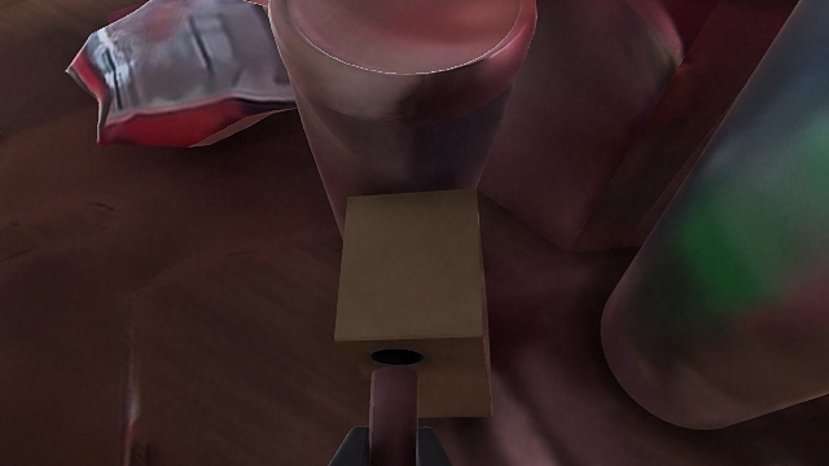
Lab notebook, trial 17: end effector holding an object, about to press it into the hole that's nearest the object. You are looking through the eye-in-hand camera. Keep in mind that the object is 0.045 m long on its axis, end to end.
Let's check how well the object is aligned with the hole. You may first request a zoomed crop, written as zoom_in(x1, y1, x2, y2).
zoom_in(320, 310, 470, 460)
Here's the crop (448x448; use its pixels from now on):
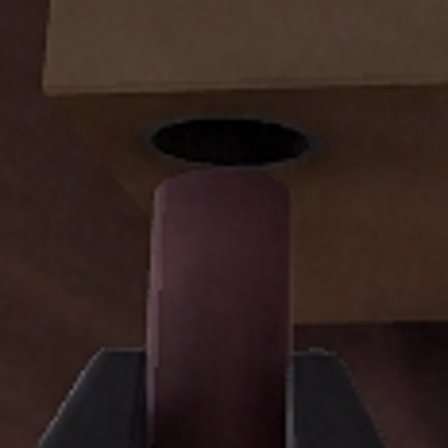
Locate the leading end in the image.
(223, 194)
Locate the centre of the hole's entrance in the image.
(230, 143)
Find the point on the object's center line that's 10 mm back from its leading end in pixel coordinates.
(219, 334)
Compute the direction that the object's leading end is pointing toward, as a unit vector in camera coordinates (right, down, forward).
[0.01, -0.81, 0.58]
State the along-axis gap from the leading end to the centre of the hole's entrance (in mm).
3.3
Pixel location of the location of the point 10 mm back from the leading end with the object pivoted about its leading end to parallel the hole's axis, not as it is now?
(218, 338)
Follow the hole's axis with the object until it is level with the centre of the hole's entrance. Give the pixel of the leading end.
(225, 149)
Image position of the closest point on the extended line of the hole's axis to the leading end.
(228, 189)
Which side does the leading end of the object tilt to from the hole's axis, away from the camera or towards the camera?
Away
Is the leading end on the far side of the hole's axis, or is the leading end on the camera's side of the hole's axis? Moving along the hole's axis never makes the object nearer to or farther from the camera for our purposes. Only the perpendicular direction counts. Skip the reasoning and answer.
Far side
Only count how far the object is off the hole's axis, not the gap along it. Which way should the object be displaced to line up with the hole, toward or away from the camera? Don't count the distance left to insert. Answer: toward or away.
toward
